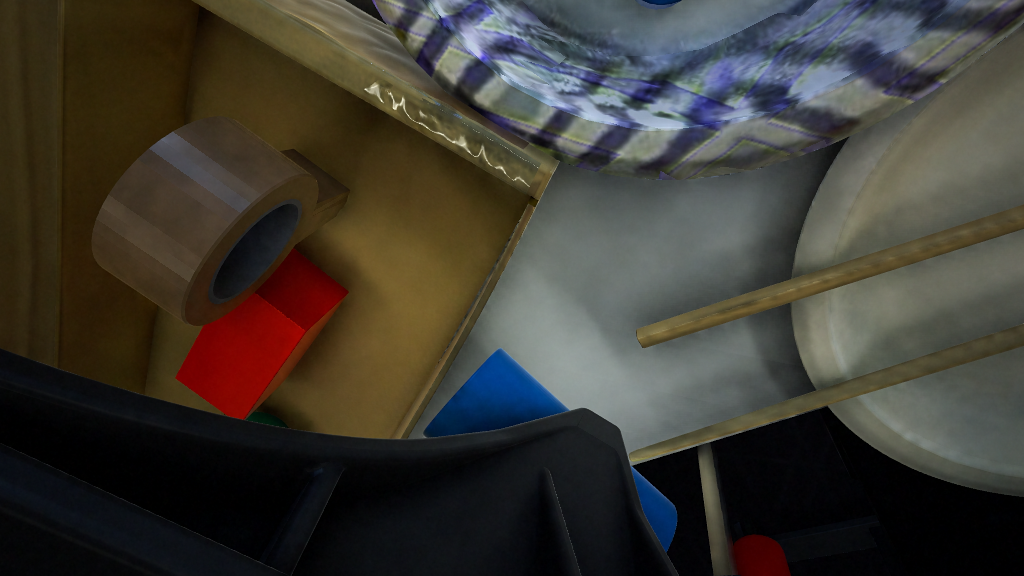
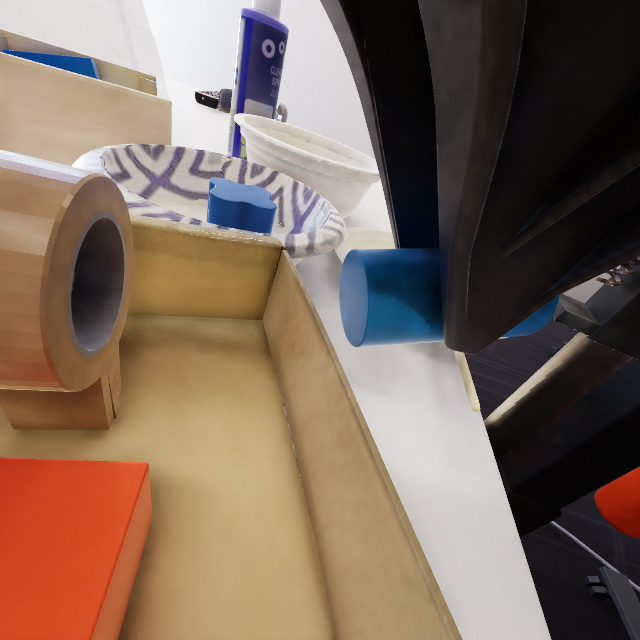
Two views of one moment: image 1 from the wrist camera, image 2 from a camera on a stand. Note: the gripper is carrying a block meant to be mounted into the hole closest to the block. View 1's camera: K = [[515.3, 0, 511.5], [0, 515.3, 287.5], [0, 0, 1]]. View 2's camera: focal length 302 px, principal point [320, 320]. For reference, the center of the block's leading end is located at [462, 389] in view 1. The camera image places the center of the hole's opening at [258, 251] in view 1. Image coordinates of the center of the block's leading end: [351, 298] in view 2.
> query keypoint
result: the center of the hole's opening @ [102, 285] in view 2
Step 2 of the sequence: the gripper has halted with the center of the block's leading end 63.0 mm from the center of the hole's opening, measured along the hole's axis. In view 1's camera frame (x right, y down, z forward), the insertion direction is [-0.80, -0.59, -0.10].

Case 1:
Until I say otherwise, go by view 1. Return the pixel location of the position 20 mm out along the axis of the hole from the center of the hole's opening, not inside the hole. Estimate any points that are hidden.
[323, 297]
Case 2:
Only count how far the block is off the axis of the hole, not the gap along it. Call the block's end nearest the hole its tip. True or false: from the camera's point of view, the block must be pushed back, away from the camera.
True
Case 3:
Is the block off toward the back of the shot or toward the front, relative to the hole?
Toward the front
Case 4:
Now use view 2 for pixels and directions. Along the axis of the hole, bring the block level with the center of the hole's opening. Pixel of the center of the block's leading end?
[108, 259]
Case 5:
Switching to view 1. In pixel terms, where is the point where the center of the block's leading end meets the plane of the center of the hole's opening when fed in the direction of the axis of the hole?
[254, 243]
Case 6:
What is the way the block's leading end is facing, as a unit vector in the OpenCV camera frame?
[-0.74, -0.66, 0.09]
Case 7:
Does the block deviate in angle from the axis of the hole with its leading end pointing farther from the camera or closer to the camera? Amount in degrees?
Farther, 10 deg
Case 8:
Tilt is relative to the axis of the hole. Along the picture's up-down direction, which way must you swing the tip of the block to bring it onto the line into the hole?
Downward
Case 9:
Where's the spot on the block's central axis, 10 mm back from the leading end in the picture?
[490, 415]
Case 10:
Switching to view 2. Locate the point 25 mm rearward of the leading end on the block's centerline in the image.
[427, 295]
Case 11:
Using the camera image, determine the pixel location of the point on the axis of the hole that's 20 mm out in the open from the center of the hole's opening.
[195, 298]
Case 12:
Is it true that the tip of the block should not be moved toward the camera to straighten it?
No
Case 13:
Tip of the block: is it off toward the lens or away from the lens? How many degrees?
Away from the lens, 7°
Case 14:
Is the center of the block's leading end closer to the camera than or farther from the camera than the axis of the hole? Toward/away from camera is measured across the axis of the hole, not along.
Farther
